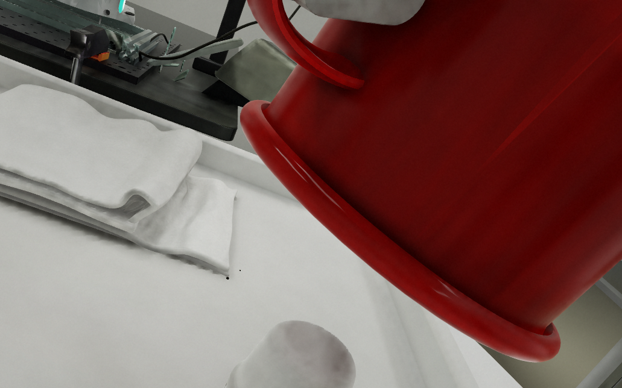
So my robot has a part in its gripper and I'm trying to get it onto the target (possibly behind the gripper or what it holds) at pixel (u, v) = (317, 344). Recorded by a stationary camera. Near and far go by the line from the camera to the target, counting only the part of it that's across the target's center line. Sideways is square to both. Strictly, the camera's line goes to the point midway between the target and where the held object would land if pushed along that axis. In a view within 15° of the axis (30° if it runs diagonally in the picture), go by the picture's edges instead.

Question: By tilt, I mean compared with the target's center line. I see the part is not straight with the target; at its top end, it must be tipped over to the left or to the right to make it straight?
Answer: It must be tipped to the left.
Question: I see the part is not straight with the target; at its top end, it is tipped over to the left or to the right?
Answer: It is tipped to the right.
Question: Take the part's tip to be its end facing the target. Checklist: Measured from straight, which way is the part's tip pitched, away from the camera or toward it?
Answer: The tip is pitched 6° toward the camera.
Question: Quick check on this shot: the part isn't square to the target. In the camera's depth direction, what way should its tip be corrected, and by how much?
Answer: Away from the camera, 6°
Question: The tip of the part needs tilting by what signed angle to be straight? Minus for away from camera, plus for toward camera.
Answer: -6°
